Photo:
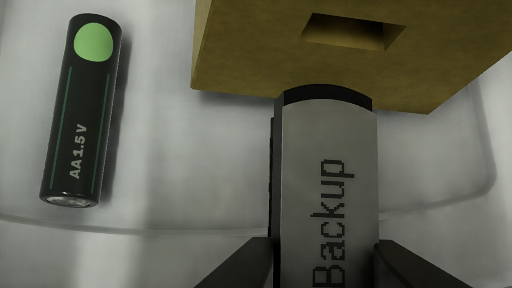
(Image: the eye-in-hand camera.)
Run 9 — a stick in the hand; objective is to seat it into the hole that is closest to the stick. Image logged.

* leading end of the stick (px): (322, 89)
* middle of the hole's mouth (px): (350, 33)
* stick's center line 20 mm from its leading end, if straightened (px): (324, 186)
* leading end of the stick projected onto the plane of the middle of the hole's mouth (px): (321, 34)
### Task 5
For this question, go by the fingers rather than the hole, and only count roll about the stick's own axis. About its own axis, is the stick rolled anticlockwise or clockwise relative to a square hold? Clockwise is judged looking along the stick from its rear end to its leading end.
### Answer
clockwise
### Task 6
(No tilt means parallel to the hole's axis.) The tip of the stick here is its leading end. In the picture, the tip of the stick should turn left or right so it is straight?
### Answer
left
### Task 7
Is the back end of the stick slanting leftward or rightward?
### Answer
It slants leftward.
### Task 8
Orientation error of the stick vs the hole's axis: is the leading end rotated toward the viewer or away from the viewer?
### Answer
toward
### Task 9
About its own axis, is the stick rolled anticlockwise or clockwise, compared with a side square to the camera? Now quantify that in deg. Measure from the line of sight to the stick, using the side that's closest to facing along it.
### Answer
20° clockwise
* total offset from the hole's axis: 6.1 mm
